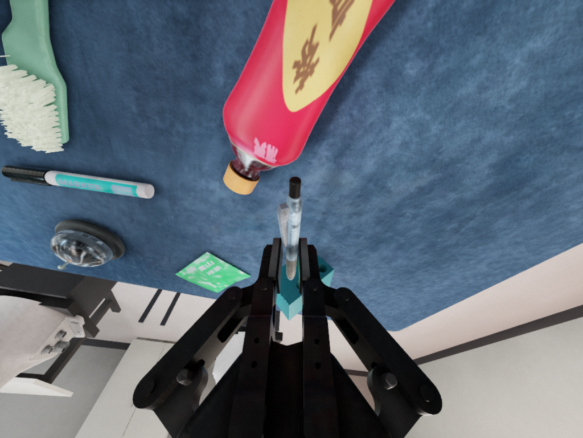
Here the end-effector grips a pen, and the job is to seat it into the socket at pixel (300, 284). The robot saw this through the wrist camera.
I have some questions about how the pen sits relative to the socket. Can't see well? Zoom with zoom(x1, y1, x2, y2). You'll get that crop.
zoom(240, 240, 340, 340)
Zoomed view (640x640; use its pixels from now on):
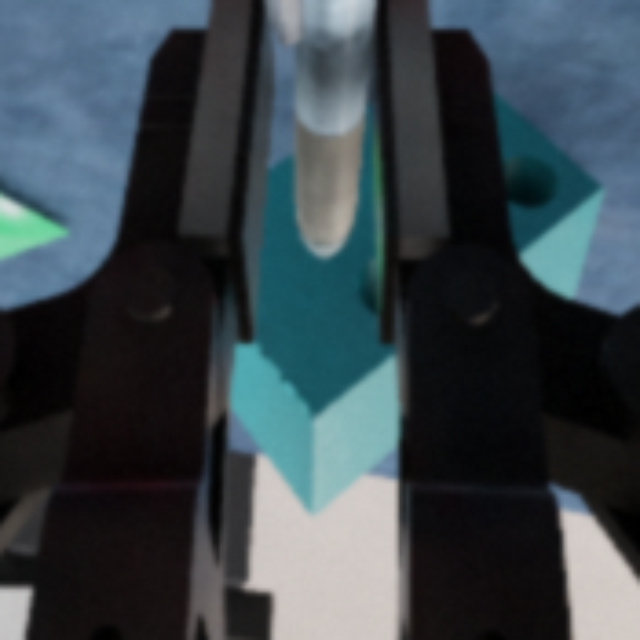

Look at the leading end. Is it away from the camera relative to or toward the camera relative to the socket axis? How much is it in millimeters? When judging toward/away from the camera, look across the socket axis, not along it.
Toward, 11.0 mm

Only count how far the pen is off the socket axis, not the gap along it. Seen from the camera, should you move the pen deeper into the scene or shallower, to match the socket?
Deeper

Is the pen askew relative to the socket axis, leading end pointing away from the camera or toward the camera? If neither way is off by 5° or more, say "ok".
Away

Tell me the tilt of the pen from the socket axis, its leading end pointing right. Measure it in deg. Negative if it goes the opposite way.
-1.2

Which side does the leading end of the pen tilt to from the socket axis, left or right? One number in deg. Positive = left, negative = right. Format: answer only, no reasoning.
1.2

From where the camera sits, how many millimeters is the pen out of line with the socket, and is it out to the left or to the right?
12.8 mm, to the left

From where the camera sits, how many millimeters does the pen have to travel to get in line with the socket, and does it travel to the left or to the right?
12.8 mm, to the right
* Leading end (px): (323, 245)
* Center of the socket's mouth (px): (389, 285)
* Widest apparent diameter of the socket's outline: 67 px
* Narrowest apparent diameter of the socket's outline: 60 px
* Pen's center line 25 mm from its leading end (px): (326, 189)
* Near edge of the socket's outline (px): (388, 316)
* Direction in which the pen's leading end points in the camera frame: [-0.02, 0.62, 0.79]
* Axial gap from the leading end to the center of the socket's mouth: 30.5 mm
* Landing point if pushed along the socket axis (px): (321, 332)
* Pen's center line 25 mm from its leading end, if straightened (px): (325, 160)
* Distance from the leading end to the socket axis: 16.9 mm
